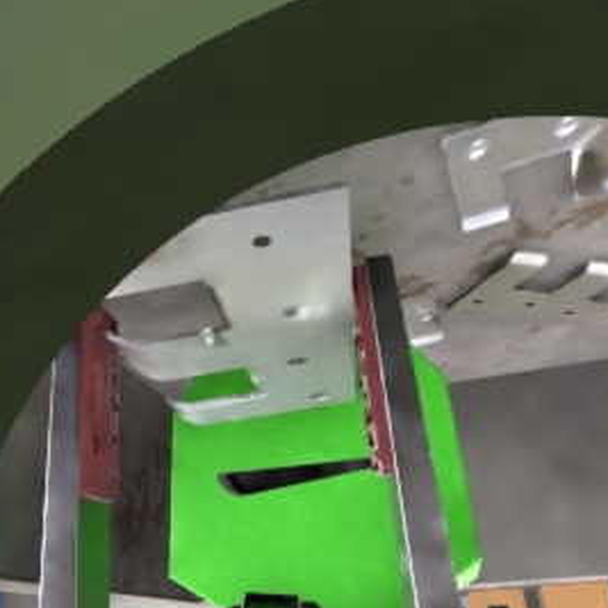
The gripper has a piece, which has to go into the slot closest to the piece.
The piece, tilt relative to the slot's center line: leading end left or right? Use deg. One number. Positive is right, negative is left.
-8
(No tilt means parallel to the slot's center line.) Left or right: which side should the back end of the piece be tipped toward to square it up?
Left
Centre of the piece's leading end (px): (266, 412)
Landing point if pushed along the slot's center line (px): (287, 435)
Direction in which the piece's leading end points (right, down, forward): [0.19, 0.42, 0.89]
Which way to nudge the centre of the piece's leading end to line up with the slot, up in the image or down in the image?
Down
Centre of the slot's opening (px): (306, 476)
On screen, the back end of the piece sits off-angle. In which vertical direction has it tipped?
Down
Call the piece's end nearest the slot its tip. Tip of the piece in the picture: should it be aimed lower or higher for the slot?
lower
